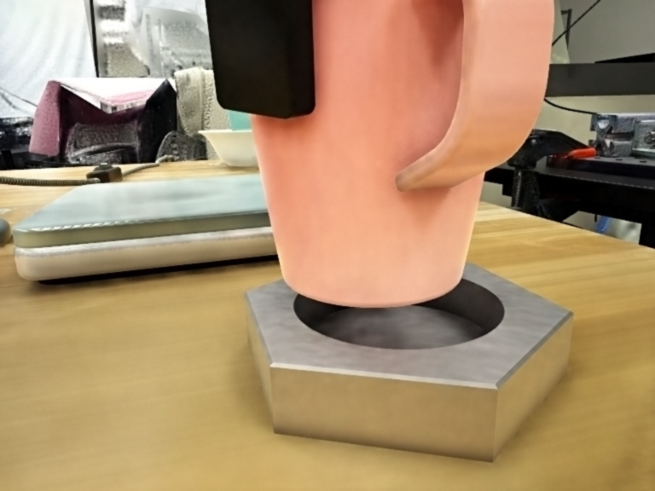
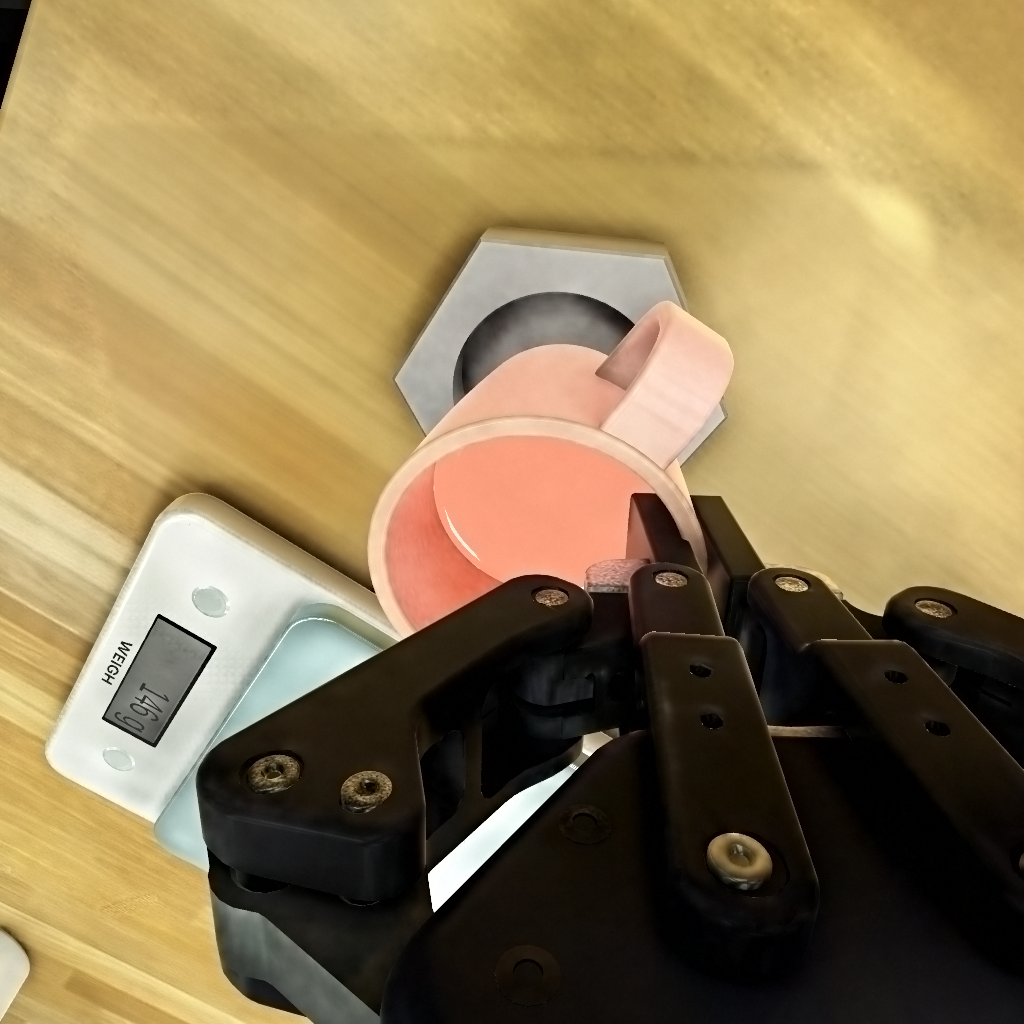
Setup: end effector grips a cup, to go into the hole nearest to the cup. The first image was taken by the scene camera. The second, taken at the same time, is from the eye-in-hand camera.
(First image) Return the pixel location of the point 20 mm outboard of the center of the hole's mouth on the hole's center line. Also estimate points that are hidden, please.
(396, 228)

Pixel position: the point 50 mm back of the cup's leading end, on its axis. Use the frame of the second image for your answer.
(542, 531)

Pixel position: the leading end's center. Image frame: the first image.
(370, 275)

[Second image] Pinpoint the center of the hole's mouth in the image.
(556, 398)

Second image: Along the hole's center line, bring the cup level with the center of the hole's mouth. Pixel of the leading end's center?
(565, 421)

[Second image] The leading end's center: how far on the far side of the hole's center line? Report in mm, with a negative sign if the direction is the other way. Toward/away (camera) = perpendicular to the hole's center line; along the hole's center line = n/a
5.9

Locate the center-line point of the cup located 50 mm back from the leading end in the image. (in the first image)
(370, 80)

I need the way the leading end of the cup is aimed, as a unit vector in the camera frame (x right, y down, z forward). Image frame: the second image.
[0.14, -0.49, 0.86]

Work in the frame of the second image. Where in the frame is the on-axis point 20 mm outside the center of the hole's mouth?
(548, 429)

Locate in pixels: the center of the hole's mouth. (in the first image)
(395, 300)

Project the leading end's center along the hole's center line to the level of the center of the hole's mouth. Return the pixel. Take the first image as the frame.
(370, 297)

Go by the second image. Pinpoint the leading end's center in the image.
(562, 431)

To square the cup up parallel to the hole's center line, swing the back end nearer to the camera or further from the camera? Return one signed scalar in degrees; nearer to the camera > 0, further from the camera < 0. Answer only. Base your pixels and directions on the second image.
0
